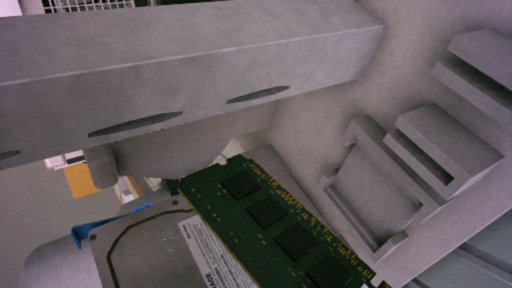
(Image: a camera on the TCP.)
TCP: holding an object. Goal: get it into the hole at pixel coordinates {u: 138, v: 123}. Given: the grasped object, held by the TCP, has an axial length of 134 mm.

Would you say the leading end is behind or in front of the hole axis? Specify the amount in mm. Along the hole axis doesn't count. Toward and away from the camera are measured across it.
behind, 11.6 mm

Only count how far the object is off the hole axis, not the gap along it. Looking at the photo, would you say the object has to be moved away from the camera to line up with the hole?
No

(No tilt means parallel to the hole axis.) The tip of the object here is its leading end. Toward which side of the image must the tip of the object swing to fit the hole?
Right

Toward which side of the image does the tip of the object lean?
Left

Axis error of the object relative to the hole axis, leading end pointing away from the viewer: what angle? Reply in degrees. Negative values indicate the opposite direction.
0.9
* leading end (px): (210, 166)
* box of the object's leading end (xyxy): [176, 153, 240, 182]
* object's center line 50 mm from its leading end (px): (316, 276)
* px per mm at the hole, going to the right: 3.0
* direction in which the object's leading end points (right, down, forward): [-0.66, -0.58, 0.48]
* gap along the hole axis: 23.0 mm
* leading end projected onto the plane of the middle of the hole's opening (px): (184, 124)
